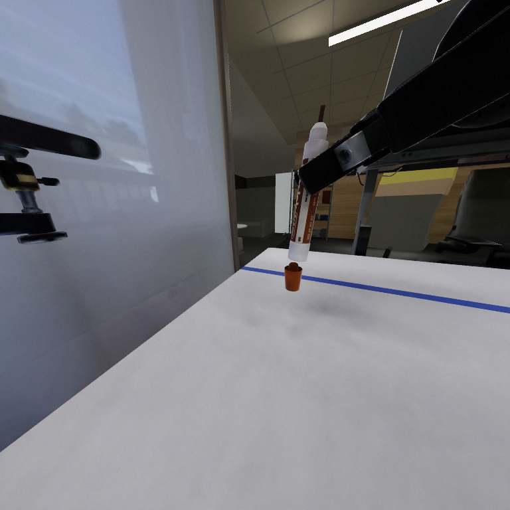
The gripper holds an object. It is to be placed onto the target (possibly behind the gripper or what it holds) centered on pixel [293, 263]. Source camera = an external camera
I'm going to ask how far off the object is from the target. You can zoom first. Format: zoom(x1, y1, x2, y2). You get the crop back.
zoom(250, 200, 350, 300)
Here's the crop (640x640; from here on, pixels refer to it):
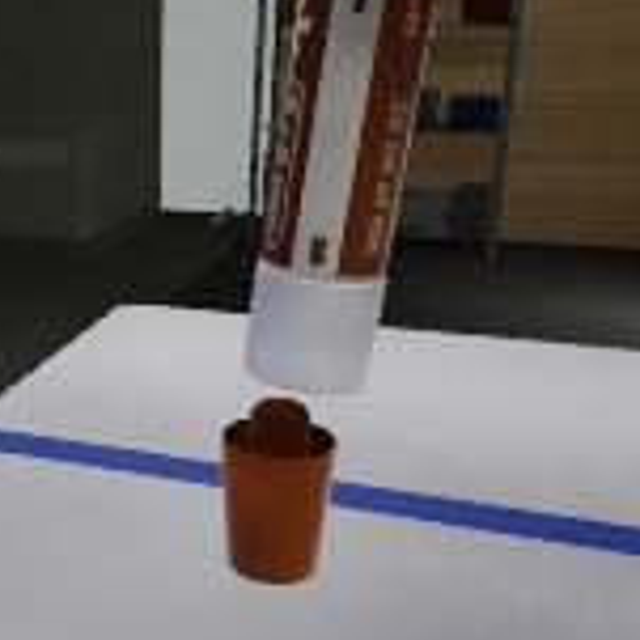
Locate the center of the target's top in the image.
[280, 404]
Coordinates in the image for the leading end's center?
[303, 374]
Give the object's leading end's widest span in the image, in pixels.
125 px
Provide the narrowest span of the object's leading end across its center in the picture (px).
38 px
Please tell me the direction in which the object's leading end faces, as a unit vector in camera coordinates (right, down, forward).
[-0.07, 0.94, 0.32]
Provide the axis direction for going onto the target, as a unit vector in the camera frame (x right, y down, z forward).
[0.02, 0.95, 0.31]
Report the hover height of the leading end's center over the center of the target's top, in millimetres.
7.8 mm
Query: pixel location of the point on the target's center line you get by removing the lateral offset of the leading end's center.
[283, 357]
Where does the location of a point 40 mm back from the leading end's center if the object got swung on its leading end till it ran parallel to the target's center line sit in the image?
[322, 96]
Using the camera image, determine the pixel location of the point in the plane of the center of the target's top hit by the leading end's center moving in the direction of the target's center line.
[300, 423]
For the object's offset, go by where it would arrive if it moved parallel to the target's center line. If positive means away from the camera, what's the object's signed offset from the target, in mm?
-7.3 mm
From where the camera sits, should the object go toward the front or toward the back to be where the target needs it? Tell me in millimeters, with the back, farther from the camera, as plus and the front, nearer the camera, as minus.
+7.3 mm
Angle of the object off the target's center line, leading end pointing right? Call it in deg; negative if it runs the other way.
-5
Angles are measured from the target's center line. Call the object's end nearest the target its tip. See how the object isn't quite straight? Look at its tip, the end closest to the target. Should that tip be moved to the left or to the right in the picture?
Right
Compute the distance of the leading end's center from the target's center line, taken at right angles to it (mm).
7.9 mm
